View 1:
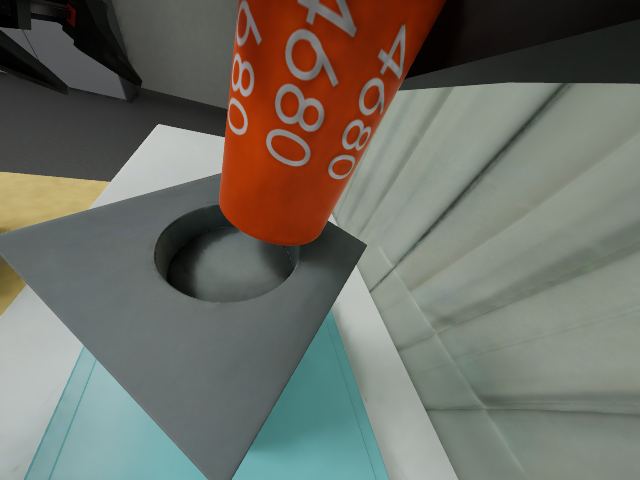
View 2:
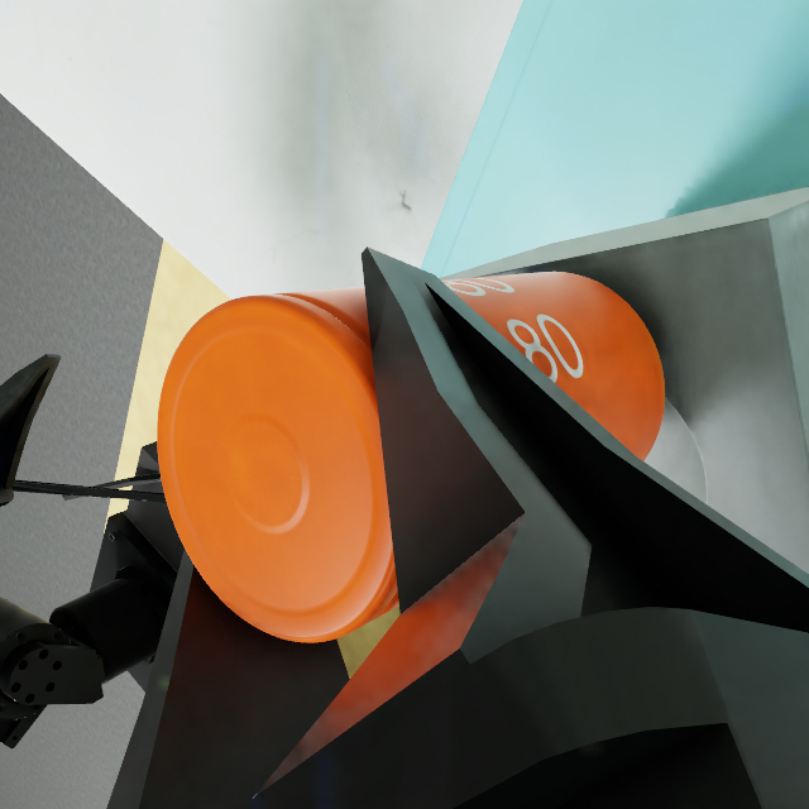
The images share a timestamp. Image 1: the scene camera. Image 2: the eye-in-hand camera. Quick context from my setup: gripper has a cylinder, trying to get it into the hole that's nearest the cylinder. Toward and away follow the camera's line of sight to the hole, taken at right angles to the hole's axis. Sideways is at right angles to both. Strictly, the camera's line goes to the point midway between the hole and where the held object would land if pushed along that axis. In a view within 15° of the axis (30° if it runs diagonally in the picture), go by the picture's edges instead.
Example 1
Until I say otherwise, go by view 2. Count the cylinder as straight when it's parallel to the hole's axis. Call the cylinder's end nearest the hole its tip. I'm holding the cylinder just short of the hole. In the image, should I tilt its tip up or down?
Up
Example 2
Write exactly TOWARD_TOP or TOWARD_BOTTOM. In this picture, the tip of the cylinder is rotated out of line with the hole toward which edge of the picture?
TOWARD_BOTTOM
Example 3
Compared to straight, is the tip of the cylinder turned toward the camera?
No
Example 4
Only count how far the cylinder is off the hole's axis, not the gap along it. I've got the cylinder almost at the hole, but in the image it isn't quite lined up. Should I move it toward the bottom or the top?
bottom
